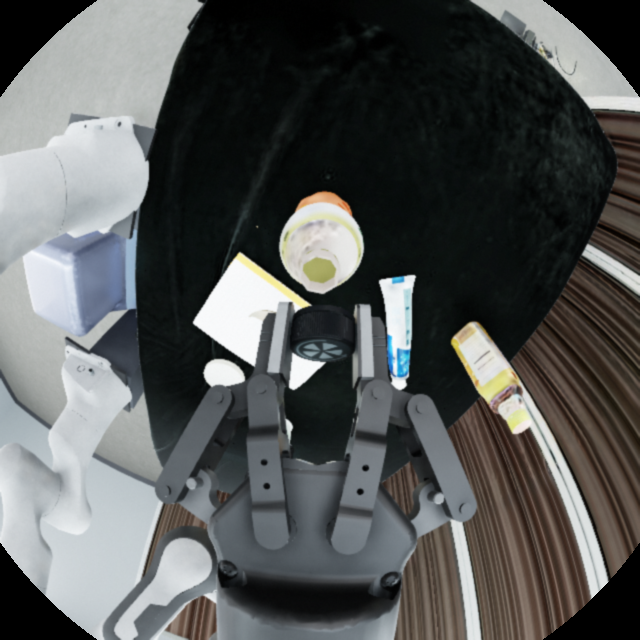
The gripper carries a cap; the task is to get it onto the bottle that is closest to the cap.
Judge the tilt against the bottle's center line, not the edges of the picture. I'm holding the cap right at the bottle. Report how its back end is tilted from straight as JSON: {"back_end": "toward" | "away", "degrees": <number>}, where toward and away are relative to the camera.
{"back_end": "away", "degrees": 28}
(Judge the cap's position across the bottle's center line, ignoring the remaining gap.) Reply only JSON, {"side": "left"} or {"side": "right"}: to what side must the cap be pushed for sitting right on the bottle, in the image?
{"side": "left"}
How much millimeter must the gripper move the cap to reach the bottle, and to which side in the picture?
3.6 mm to the left
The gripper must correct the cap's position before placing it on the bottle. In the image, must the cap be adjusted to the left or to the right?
To the left
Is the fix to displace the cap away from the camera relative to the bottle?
No
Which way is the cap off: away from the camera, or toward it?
away
